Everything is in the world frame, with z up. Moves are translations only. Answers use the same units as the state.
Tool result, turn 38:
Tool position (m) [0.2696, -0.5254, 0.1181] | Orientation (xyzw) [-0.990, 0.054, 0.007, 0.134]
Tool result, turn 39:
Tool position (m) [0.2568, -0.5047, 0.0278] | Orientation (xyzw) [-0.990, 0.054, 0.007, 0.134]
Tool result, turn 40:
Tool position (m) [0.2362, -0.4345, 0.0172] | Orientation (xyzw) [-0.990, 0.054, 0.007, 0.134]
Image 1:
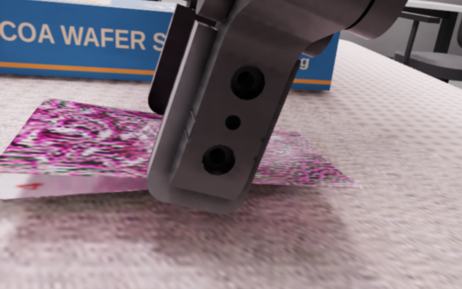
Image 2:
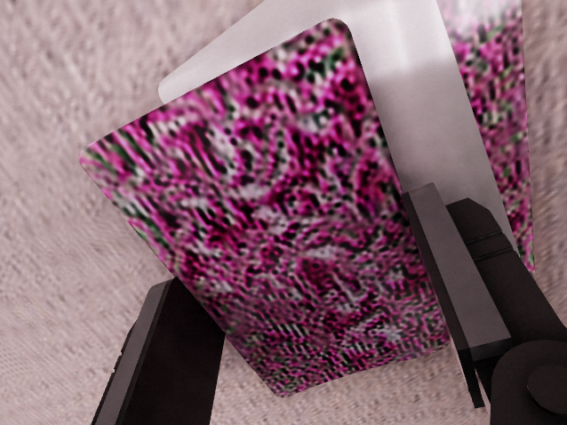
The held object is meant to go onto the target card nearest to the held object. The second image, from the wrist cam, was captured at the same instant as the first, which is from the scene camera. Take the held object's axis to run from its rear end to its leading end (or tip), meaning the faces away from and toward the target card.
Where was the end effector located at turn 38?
[0.2696, -0.5254, 0.1181]

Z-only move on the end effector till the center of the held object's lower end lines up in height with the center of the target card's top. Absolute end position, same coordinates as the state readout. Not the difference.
[0.2362, -0.4345, 0.0089]

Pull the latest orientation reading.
[-0.990, 0.054, 0.007, 0.134]
